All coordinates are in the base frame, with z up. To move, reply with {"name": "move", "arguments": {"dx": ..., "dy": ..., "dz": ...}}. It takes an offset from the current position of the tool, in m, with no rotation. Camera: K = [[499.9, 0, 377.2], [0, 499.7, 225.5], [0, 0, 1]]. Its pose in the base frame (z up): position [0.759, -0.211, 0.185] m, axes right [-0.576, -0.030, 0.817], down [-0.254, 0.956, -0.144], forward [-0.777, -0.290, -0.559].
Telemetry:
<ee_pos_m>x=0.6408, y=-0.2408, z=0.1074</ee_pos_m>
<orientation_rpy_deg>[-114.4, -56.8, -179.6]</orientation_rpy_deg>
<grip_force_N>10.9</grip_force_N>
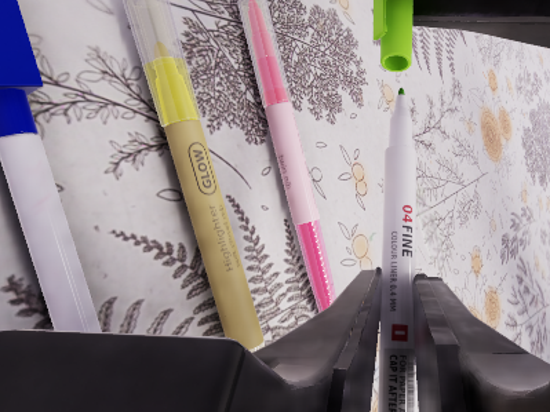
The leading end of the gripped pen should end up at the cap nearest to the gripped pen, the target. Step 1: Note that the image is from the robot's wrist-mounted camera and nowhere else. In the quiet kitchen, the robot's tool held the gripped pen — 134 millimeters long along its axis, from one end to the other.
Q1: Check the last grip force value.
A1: 10.9 N
